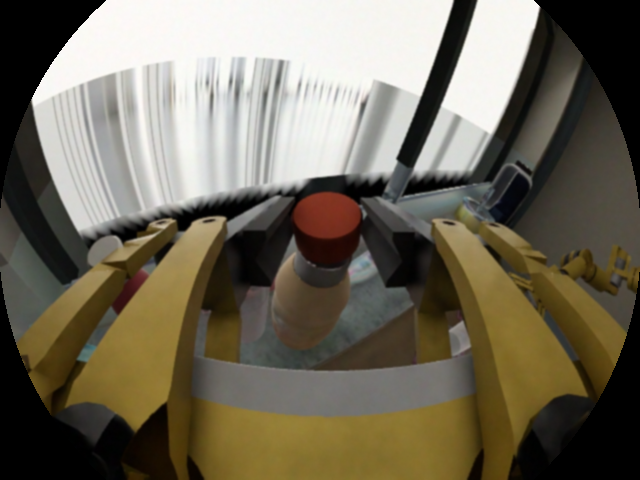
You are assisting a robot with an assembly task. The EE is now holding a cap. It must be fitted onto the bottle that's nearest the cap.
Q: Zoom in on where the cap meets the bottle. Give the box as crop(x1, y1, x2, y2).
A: crop(250, 180, 370, 300)
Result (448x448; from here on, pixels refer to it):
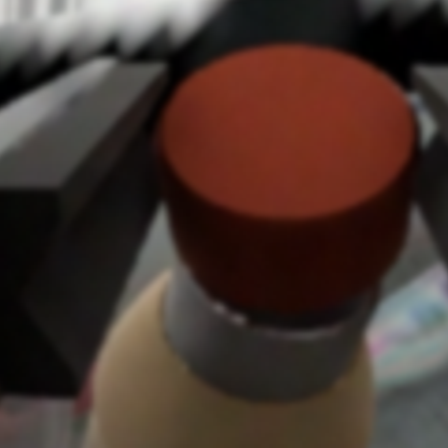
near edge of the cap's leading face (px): [259, 309]
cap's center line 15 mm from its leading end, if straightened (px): [312, 142]
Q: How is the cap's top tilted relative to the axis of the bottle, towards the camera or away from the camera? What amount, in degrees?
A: 8 degrees towards
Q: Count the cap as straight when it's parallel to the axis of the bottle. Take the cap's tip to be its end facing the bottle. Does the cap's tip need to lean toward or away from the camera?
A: It needs to lean toward the camera.
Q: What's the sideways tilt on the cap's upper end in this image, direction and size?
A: Left, 12°
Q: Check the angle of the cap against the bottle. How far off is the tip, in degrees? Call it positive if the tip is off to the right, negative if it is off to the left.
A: +12°
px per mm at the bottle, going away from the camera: 4.3
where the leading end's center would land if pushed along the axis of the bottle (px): [280, 237]
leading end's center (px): [289, 211]
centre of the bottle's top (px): [283, 255]
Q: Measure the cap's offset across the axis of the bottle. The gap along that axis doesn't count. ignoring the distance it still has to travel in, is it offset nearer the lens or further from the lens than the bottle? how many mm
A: further from the lens, 3.8 mm
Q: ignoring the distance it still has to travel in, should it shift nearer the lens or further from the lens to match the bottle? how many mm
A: nearer the lens, 3.8 mm
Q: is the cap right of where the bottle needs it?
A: no
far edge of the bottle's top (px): [305, 188]
